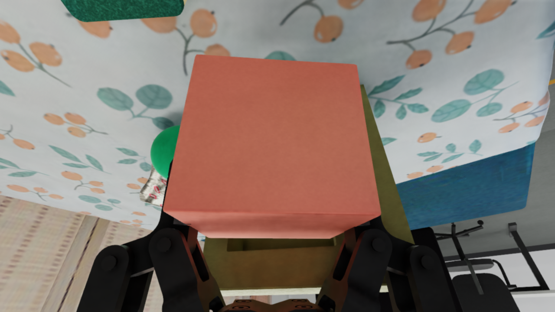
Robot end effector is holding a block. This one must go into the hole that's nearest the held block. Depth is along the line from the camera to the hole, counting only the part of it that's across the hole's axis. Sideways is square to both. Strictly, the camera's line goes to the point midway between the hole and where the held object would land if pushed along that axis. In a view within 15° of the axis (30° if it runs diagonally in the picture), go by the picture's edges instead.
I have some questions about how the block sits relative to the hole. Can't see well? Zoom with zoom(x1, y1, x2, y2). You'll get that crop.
zoom(130, 42, 400, 312)
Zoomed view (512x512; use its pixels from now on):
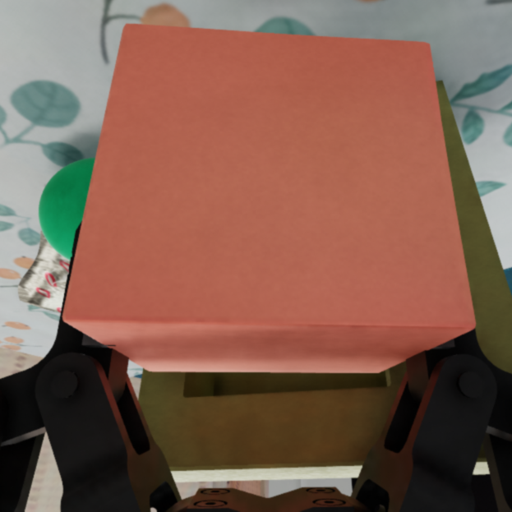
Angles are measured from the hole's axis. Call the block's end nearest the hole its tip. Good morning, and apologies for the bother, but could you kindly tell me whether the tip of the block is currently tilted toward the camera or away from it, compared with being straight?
Away
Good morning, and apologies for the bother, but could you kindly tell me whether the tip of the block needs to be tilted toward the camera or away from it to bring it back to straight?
Toward
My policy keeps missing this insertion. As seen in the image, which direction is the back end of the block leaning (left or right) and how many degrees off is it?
Right, 10.5 degrees
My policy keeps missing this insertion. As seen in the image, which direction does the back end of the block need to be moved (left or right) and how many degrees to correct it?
Left, 10.5 degrees
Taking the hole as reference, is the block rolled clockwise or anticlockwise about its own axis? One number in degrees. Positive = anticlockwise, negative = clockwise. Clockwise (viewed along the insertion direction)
-0.9
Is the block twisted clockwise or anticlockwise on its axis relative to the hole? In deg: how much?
Clockwise, 0.9 degrees
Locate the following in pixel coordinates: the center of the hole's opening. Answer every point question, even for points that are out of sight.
(282, 299)
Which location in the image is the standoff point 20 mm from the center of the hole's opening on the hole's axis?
(271, 276)
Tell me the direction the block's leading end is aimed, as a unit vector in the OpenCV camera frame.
[-0.08, 0.43, 0.90]
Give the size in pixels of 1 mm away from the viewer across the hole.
2.4
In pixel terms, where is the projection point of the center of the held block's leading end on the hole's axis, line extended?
(267, 267)
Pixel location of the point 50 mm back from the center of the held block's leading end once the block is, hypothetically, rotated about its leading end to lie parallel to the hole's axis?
(224, 173)
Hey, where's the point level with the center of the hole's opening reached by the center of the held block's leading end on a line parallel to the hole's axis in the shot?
(281, 298)
